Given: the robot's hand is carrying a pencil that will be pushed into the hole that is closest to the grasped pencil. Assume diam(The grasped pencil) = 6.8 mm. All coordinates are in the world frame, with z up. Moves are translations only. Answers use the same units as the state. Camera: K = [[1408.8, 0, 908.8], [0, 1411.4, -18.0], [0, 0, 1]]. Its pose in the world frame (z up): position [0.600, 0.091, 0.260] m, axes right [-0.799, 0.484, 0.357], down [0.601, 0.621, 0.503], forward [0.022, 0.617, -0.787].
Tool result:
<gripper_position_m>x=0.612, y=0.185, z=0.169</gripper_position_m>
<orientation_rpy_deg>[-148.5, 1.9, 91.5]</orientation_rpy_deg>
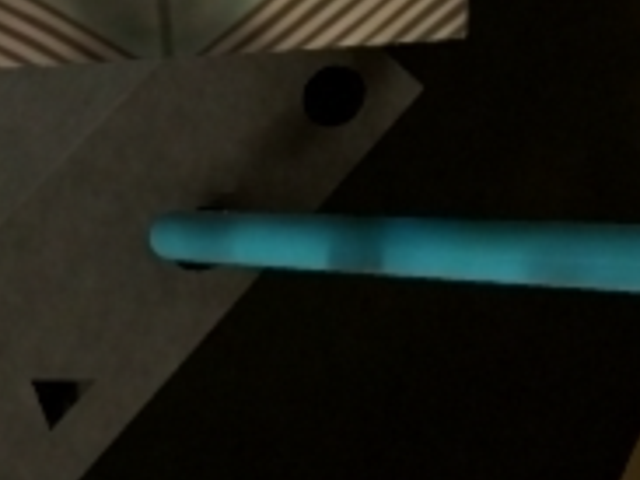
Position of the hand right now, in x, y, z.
x=0.612, y=0.185, z=0.169
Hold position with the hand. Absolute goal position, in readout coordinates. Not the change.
x=0.612, y=0.185, z=0.169
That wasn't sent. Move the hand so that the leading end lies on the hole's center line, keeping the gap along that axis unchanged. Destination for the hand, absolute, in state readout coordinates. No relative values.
x=0.610, y=0.190, z=0.168
